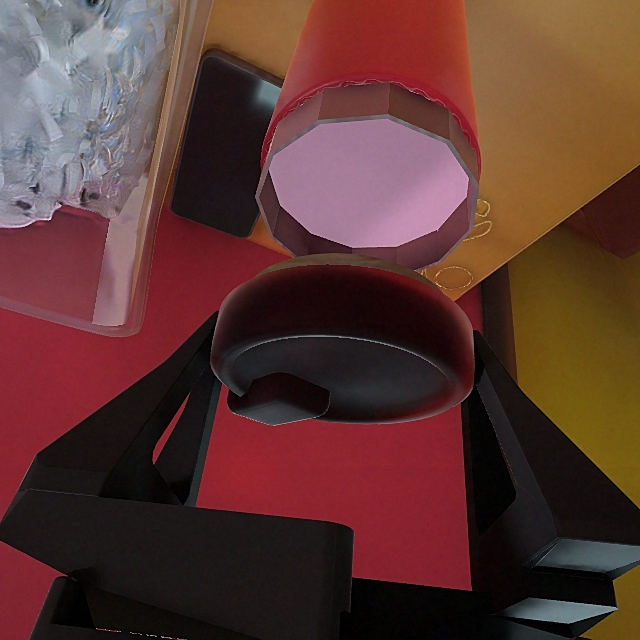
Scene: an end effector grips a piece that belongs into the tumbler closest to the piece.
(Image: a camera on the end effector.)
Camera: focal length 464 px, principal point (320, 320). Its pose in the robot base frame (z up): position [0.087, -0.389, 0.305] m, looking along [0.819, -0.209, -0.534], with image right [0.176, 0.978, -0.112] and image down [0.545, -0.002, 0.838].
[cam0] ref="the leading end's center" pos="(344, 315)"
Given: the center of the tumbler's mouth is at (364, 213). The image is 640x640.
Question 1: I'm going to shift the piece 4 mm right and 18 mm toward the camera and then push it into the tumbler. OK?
Not yet. Swing the piece's tail end 4° toward the camera, pivoting on its leading end. Then make that move, and guide it straight in.

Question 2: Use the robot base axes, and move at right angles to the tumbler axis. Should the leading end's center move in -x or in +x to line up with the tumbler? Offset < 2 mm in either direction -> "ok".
-x

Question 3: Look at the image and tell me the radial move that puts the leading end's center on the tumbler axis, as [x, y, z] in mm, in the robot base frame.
[-17.0, 6.7, 0.0]

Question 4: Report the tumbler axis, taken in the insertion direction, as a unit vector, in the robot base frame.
[0.00, 0.00, -1.00]

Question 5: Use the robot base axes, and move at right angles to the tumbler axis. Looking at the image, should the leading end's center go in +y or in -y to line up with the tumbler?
+y
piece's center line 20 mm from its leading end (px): (339, 368)
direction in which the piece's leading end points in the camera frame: [0.11, -0.88, 0.47]
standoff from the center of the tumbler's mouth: 32 mm
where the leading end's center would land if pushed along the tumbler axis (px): (351, 246)
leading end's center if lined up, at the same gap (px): (358, 285)
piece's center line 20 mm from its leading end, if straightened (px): (339, 366)
